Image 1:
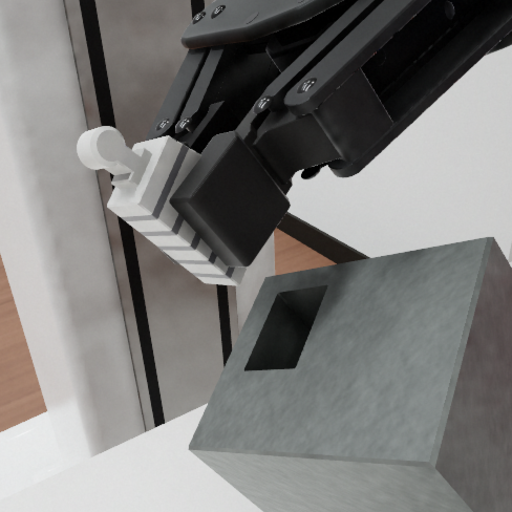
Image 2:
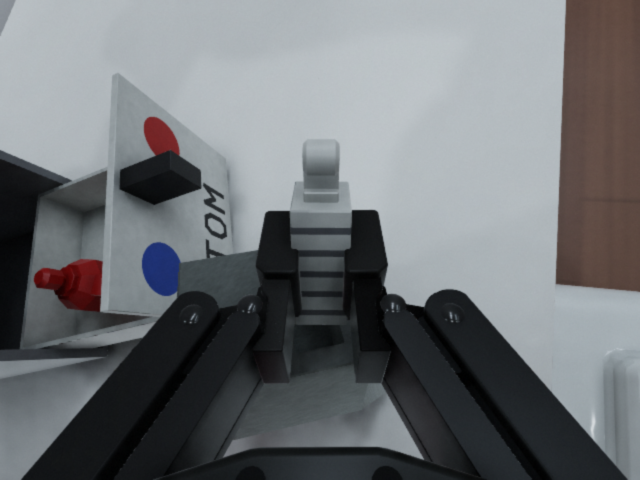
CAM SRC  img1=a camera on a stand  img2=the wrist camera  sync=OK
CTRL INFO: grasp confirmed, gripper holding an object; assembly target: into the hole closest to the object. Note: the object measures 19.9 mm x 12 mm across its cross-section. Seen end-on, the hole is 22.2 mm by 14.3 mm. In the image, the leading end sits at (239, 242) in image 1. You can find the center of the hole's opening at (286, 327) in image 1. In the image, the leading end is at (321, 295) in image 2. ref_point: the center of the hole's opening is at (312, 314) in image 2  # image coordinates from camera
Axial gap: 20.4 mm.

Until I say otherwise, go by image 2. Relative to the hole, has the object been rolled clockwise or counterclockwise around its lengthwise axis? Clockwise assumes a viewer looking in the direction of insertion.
clockwise
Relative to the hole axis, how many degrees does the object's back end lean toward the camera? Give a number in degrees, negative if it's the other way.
-14
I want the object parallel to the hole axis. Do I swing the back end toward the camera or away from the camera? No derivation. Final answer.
toward
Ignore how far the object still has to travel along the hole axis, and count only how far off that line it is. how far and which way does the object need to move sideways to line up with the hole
2.5 mm left
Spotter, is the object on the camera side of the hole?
Yes
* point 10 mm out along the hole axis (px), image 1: (260, 299)
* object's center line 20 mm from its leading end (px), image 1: (168, 193)
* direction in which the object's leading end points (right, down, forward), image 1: [0.73, 0.40, 0.55]
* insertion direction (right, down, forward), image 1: [0.62, 0.61, 0.50]
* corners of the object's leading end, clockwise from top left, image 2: (300, 270), (343, 271), (347, 326), (294, 325)
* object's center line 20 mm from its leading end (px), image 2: (321, 227)
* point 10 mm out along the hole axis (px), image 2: (312, 296)
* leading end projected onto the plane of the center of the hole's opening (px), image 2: (321, 334)
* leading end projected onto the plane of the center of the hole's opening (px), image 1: (292, 302)
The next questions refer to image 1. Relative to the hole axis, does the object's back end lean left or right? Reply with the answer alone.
left
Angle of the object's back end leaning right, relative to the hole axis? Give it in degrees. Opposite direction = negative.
-12
